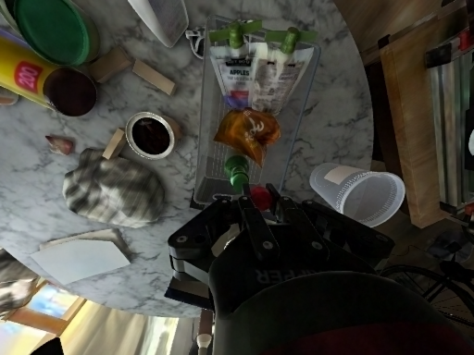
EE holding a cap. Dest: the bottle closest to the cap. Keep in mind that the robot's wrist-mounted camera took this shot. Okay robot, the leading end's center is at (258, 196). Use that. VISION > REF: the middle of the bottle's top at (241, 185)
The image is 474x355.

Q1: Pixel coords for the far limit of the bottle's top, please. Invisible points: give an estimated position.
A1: (243, 192)
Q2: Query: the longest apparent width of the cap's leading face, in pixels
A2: 22 px
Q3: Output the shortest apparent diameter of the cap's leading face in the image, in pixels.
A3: 19 px
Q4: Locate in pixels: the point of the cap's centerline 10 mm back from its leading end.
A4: (260, 200)
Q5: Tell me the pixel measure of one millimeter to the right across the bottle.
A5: 0.8
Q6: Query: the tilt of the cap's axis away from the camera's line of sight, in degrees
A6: 29°
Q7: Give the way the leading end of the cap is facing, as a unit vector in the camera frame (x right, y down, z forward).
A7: [-0.06, -0.33, 0.94]
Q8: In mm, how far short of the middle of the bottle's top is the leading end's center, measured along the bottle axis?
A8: Unclear from this far: roughly 14 to 33 mm. A closer look would settle it.
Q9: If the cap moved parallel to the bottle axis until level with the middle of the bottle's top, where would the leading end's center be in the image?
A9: (254, 186)
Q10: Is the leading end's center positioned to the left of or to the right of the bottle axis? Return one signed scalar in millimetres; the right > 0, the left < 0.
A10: 15.4
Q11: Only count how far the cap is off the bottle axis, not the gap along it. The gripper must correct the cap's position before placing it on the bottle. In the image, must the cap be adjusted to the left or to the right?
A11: To the left
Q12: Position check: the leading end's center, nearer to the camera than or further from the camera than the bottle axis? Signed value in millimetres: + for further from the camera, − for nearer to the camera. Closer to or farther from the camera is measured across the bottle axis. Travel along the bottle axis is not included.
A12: 7.3
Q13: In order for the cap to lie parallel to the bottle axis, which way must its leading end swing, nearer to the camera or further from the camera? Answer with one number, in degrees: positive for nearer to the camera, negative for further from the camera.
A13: 0
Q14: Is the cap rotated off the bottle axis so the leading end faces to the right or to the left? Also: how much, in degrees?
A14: 0°
